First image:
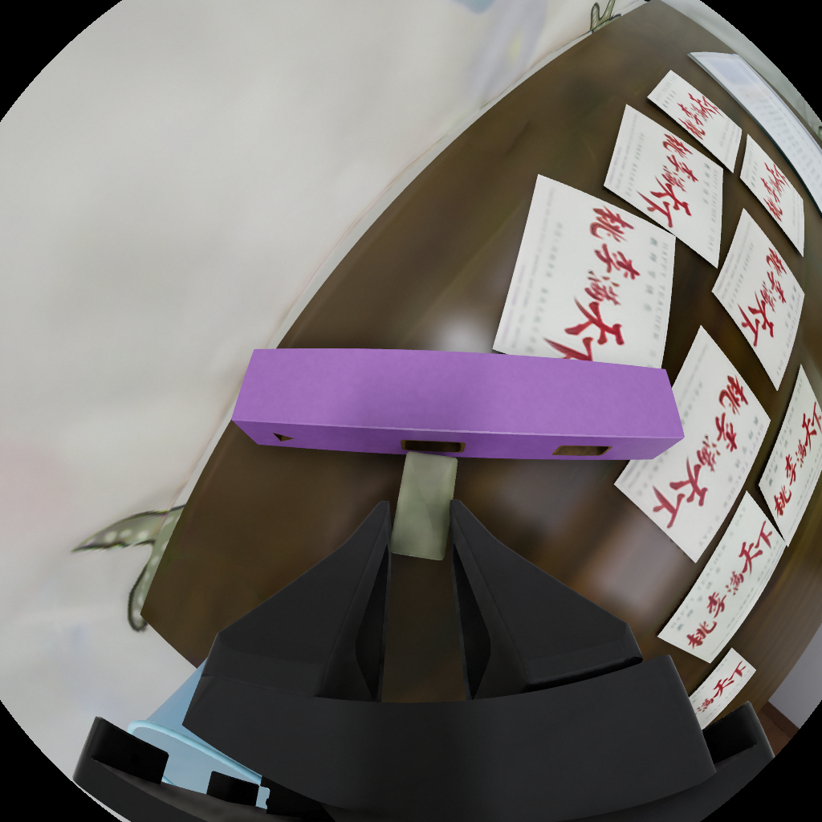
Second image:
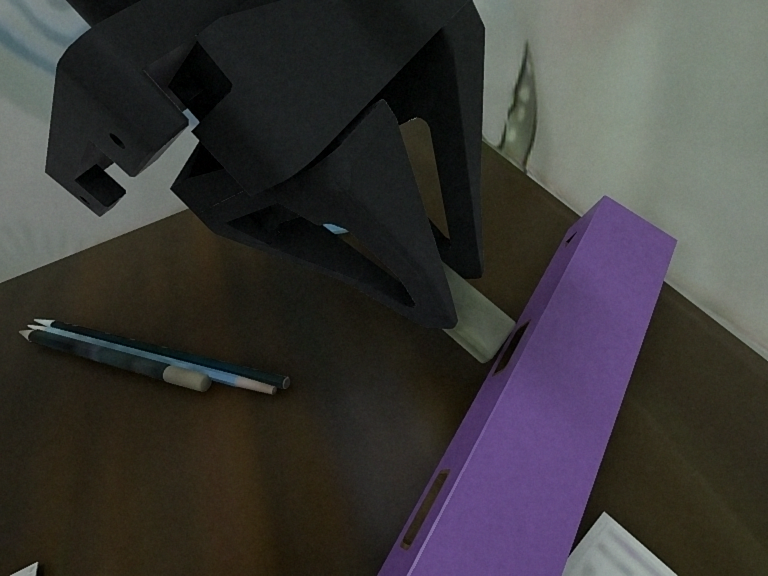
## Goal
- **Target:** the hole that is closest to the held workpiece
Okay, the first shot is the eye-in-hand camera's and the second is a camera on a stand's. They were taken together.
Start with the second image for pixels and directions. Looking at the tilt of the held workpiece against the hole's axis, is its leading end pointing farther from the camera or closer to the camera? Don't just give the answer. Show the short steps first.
If it were straight, the held workpiece would be seen about 79° from end-on
It's seen about 81° from end-on
Its tail end leans 81 - 79 = 2° farther from the camera, so its leading end points closer to the camera
Answer: closer
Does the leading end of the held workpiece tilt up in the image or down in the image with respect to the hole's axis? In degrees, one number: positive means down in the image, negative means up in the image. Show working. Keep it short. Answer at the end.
Leading end at (500, 344)
10 mm back along its center line: (478, 325)
If it were straight, that would be at (476, 327)
The difference has a component of 2.7 px up in the image
At about 2.87 px/mm, that's 2.7 / 2.87 = 0.9 mm
Its tail end leans asin(0.9 / 10) = 5° that way, so its leading end points down in the image
Answer: 5
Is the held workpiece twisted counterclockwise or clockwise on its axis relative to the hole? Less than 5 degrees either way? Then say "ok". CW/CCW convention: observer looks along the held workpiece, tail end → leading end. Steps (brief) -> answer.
Across its leading end, its midline runs from (487, 363) to (513, 326)
Matched to the hole, that would run from (487, 363) to (513, 326)
So it's rolled about 0°
Answer: ok
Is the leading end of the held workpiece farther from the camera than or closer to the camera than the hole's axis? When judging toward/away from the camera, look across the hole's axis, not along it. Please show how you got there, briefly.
The second image: leading end at (500, 344), hole at (511, 347)
The first image: leading end at (432, 456), hole at (432, 446)
Let g be the gap along the axis, d the offset away from the second image's camera, and s the offset downward in the second image
s ≈ 1.2 mm
In the second image it looks 3.5 mm out along the axis: 0.98 g + 0.22 d = 3.5
In the first image it looks 0.0 mm across the axis (right is positive): -0.52 d + 0.86 s = 0.0
Solving: g = 3.1 mm, d = 2.0 mm
Answer: farther
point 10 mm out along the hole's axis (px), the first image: (431, 473)
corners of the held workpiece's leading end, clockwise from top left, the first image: (406, 449), (458, 456), (456, 463), (407, 456)
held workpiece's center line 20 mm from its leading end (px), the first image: (423, 510)
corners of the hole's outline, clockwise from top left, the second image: (517, 330), (530, 320), (505, 367), (492, 374)
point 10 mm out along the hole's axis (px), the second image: (486, 330)
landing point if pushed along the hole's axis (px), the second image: (508, 349)
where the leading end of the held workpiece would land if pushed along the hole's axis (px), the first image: (432, 448)
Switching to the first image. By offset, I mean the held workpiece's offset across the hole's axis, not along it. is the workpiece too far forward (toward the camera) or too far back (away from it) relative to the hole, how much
too far back, 2.3 mm
